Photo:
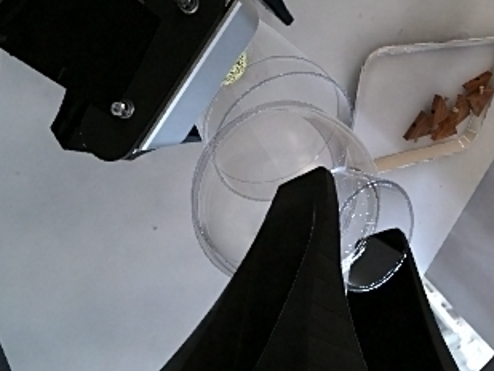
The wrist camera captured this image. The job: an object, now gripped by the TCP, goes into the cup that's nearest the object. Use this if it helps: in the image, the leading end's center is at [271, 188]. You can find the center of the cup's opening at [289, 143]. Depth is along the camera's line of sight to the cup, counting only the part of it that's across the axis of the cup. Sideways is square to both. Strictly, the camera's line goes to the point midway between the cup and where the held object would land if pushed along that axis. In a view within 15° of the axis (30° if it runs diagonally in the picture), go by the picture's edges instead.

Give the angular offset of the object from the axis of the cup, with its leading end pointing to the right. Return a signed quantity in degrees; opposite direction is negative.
-18

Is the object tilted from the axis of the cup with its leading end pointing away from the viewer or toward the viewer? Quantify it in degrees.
18° away

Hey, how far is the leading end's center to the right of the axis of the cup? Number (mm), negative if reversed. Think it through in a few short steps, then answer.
Leading end at [271, 188], cup at [289, 143]
Gap along the axis ≈ 27.2 mm
Pushed straight in, it lands at [253, 157]
Its miss has a component of 37.9 px to the left
Scale that way ≈ 1.81 px/mm
Offset = 37.9 / 1.81 = 20.9 mm
Answer: -20.9

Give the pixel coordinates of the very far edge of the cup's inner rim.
[313, 184]

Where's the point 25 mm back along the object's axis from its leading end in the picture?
[297, 200]

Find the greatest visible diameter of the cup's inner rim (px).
147

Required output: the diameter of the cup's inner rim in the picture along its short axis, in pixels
110

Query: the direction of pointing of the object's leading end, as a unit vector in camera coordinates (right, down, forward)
[-0.58, -0.18, 0.79]
